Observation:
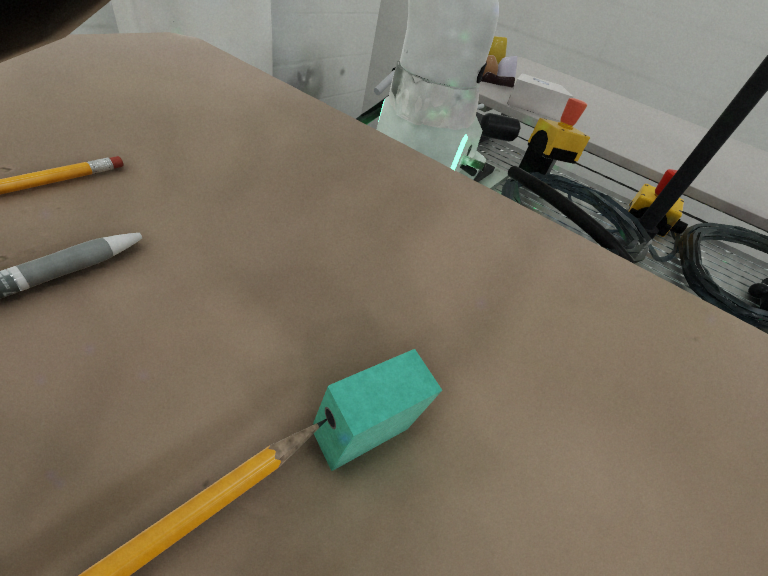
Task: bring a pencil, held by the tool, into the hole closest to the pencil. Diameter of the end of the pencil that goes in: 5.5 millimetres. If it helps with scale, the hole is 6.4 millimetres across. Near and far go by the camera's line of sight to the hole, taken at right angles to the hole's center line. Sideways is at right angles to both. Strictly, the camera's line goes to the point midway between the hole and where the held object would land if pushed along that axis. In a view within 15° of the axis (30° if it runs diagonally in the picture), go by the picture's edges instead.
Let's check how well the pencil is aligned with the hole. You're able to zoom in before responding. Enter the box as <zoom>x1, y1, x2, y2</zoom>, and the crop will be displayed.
<zoom>250, 380, 370, 500</zoom>
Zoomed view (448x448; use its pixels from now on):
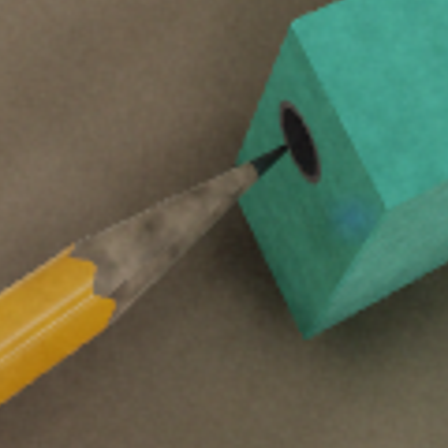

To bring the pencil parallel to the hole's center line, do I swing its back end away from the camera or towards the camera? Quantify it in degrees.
1° away

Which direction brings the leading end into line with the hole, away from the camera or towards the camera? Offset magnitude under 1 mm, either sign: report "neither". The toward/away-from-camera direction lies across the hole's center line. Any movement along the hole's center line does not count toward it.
towards
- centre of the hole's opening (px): (299, 142)
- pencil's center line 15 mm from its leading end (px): (142, 248)
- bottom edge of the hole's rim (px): (313, 176)
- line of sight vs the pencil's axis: 72°
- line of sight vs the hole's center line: 72°
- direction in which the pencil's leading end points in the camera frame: [0.73, -0.38, 0.56]
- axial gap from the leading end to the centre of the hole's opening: 0.0005 m
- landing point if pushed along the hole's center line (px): (292, 143)
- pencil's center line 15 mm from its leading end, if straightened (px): (129, 221)
